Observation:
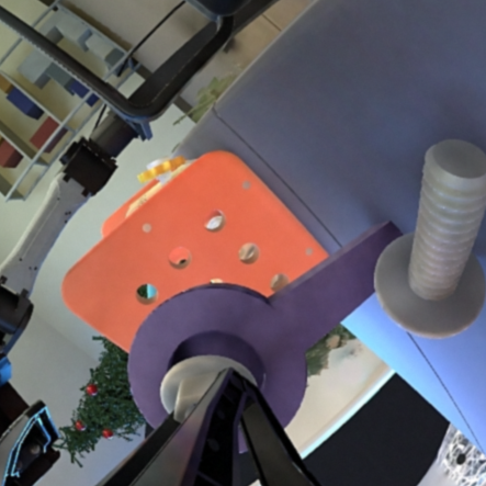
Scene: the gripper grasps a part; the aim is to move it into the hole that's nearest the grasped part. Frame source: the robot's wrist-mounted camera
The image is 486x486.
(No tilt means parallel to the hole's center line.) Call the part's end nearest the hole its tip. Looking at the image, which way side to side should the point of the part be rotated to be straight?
Right
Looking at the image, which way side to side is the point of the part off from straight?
Left
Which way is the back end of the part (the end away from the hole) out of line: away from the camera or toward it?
Away from the camera
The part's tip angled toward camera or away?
toward
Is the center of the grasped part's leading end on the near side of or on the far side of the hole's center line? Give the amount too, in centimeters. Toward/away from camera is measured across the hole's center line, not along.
Far side, 0.22 cm
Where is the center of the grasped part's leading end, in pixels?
(209, 392)
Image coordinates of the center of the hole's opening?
(215, 378)
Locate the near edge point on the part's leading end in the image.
(223, 355)
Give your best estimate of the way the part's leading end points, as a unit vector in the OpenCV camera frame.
[0.03, -0.37, 0.93]
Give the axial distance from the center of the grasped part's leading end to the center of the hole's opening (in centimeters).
0.92 cm
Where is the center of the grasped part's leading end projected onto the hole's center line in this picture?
(212, 387)
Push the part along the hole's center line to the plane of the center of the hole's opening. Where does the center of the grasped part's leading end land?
(212, 383)
